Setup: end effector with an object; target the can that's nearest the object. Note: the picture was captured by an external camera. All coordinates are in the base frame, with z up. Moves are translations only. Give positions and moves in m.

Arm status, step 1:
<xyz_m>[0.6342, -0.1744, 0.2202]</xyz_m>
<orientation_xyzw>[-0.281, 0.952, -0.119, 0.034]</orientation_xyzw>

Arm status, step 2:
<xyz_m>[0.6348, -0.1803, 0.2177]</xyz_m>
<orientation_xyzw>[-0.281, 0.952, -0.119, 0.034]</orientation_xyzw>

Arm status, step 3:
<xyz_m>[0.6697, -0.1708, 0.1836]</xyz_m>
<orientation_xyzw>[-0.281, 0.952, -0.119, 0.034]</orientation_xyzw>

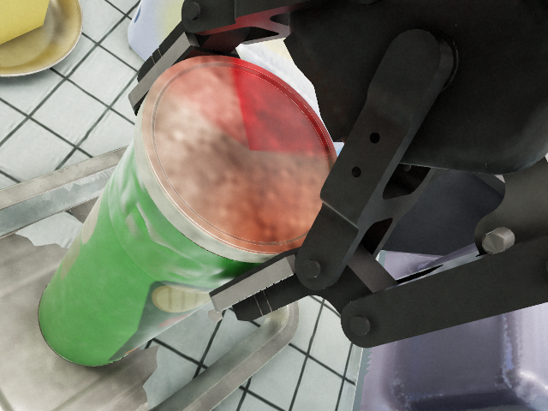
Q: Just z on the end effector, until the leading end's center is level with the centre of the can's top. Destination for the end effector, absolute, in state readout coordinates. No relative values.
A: [0.6697, -0.1708, 0.1748]
